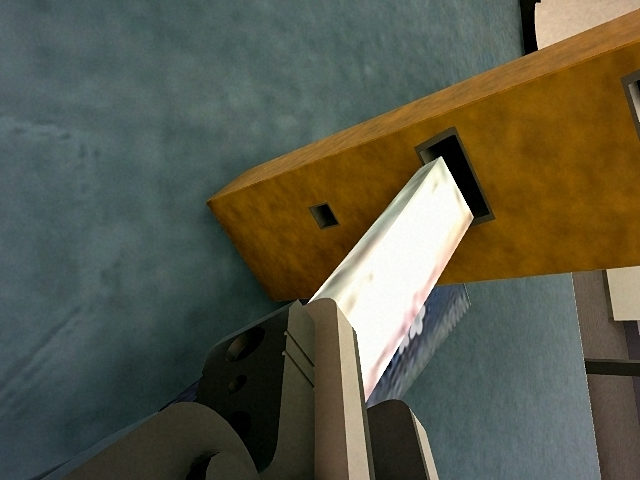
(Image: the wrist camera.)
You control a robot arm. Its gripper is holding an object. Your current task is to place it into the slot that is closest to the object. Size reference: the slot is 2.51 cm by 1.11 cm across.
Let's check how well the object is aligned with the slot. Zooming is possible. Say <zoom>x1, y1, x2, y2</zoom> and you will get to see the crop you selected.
<zoom>280, 20, 610, 350</zoom>
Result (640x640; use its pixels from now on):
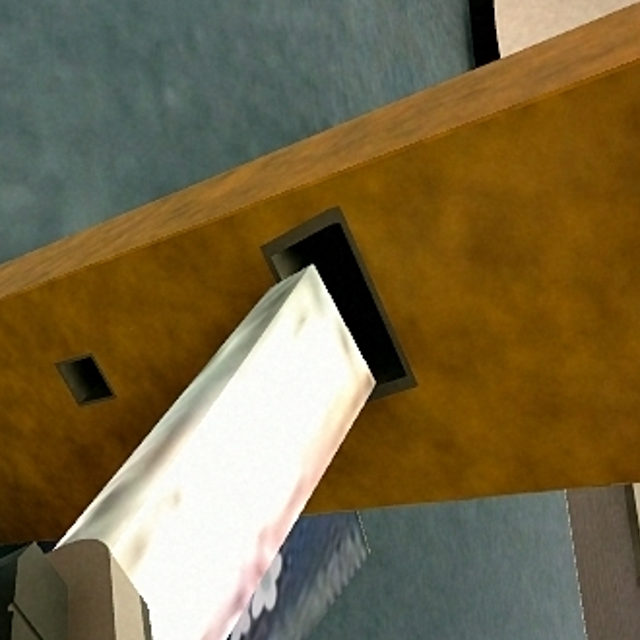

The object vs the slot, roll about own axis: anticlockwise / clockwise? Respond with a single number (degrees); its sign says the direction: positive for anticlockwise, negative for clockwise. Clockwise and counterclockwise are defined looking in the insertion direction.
0

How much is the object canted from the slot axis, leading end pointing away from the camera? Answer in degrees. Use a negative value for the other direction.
-8

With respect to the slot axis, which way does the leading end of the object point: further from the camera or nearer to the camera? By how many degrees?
8° nearer
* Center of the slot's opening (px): (338, 315)
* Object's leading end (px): (324, 330)
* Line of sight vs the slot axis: 34°
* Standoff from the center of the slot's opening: 5 mm
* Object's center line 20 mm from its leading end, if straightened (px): (267, 412)
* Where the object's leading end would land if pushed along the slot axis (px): (336, 312)
